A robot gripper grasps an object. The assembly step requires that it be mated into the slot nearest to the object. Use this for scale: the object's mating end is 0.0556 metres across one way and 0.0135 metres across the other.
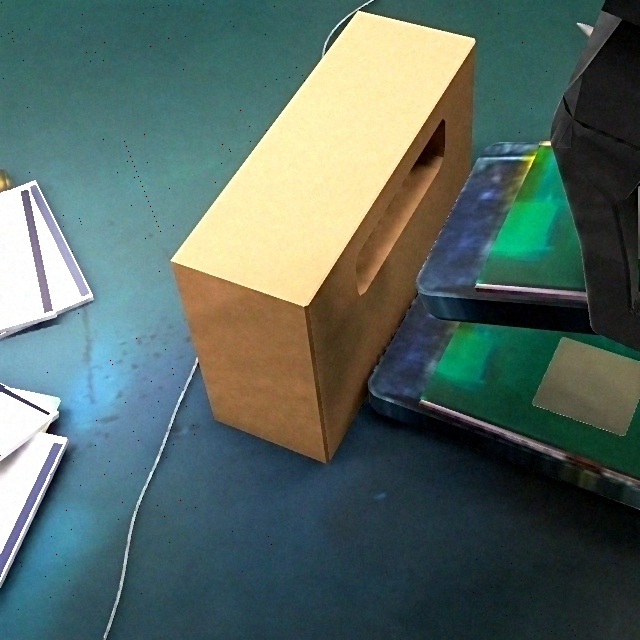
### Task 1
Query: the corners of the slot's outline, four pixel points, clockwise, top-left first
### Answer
[445, 113], [444, 160], [358, 303], [355, 258]
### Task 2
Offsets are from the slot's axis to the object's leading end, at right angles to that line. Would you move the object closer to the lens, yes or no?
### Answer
No
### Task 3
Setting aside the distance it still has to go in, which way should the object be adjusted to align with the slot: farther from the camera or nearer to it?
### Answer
Farther
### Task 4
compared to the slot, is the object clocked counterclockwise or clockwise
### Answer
counterclockwise
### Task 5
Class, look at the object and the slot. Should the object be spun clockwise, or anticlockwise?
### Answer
clockwise
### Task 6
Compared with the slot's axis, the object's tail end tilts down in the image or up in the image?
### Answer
up
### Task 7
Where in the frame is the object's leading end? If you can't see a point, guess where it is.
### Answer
[454, 227]
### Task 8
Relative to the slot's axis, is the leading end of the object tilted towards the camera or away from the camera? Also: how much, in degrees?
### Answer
away, 13°
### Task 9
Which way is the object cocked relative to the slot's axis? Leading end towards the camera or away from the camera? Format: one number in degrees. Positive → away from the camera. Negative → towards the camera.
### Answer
+13
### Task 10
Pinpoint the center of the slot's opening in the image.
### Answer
[403, 205]
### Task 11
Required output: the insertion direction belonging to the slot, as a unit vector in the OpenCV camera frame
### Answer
[-0.89, -0.31, 0.33]
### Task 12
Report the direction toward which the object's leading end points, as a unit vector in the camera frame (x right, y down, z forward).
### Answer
[-0.83, -0.09, 0.54]
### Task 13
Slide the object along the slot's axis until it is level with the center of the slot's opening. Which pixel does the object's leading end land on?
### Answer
[381, 205]
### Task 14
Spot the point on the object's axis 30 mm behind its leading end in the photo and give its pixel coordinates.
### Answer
[565, 232]
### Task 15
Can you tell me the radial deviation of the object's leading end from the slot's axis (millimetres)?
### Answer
18.4 mm
